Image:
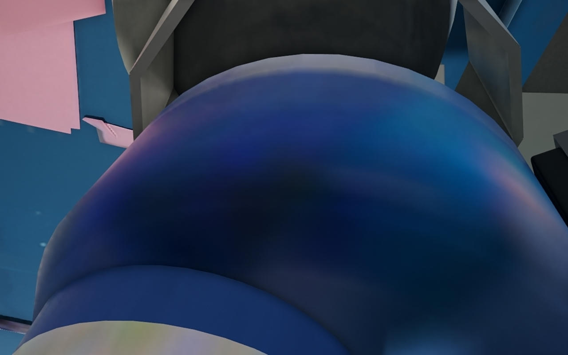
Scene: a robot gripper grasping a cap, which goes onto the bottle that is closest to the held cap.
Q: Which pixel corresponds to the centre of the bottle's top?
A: [321, 149]
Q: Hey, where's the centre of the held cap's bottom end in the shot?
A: [318, 254]
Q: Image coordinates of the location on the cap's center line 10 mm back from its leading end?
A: [312, 308]
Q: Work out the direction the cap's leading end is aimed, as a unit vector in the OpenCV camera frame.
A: [0.14, -0.55, 0.82]
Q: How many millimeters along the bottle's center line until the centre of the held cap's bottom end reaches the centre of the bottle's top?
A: 8.2 mm
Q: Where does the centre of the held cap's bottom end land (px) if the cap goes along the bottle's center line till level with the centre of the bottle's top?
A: [317, 214]
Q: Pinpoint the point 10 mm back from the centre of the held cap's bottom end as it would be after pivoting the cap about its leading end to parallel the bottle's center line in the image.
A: [319, 315]
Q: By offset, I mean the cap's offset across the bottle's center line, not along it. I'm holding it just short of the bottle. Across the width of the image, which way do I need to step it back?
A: To the right.
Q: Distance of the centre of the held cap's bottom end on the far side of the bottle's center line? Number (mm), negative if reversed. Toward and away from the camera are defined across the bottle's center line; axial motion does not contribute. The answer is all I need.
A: 13.3
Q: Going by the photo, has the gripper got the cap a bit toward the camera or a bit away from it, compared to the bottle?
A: A bit away from the camera, 13.3 mm.
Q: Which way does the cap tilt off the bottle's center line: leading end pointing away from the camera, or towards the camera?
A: Away
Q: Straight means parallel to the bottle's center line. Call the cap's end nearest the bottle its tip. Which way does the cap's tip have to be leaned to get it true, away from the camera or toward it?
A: Toward
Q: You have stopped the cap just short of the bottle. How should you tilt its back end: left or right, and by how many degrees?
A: Right, 5°
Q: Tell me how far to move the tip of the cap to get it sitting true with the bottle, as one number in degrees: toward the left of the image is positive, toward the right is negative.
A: 5°
